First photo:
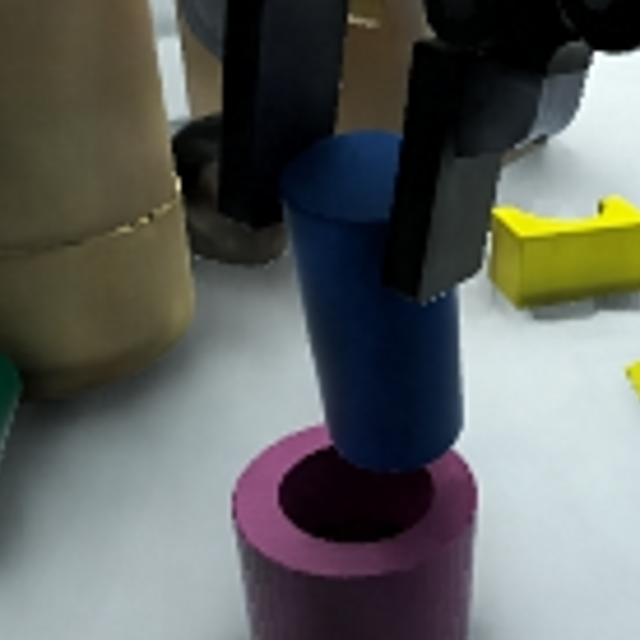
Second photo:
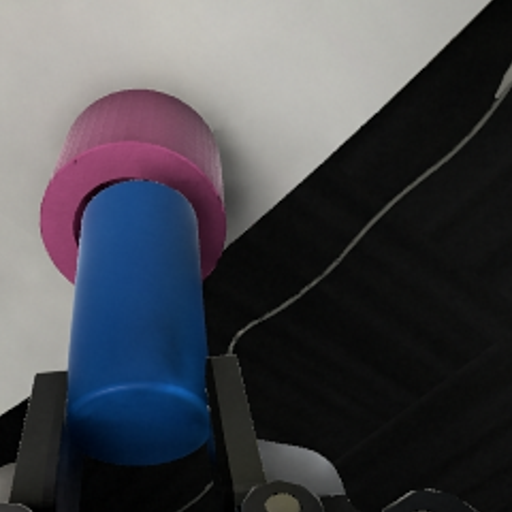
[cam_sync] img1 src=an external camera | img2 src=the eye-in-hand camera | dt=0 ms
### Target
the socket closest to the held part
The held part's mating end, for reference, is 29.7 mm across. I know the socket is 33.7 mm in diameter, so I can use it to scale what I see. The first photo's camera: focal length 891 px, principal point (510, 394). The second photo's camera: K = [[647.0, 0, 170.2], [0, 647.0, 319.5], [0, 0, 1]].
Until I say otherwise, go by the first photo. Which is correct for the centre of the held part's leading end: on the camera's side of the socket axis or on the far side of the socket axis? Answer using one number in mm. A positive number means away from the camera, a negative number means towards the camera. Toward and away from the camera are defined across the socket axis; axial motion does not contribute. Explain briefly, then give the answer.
The first photo: leading end at (396, 422), socket at (357, 489)
The second photo: leading end at (139, 225), socket at (133, 231)
Let g be the gap along the axis, d the offset away from the first photo's camera, and s the offset to the right in the first photo
s ≈ 8.6 mm
In the first photo it looks 13.9 mm out along the axis: 0.76 g + 0.65 d - 0.02 s = 13.9
In the second photo it looks -2.0 mm out along the axis: 0.5 g - 0.58 d - 0.65 s = -2.0
Solving: g = 13.7 mm, d = 5.6 mm
So: +5.6

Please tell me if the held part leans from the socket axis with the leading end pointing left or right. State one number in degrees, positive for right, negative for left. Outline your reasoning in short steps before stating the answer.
Leading end at (396, 422)
50 mm back along its center line: (374, 229)
If it were straight, that would be at (395, 203)
The difference has a component of 21.6 px left
At about 5.62 px/mm, that's 21.6 / 5.62 = 3.8 mm
Its rear end leans asin(3.8 / 50) = 4° that way, so its leading end points right
So: +4

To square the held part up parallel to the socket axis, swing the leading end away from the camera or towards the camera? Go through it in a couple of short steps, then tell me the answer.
If it were straight, the held part would be seen about 54° from end-on
It's seen about 43° from end-on
Its rear end leans 54 - 43 = 11° towards the camera, so its leading end points away from the camera
So: towards

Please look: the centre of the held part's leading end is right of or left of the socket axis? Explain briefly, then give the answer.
Leading end at (396, 422), socket at (357, 489)
Gap along the axis ≈ 13.7 mm
Pushed straight in, it lands at (396, 471)
Its miss has a component of 39.5 px right
Scale that way ≈ 4.58 px/mm
Offset = 39.5 / 4.58 = 8.6 mm
So: right
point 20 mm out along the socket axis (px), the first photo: (354, 415)
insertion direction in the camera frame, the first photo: [-0.07, 0.82, 0.56]
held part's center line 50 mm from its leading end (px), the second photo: (141, 384)
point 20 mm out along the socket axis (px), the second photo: (127, 271)
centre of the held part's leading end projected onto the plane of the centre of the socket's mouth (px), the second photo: (142, 200)
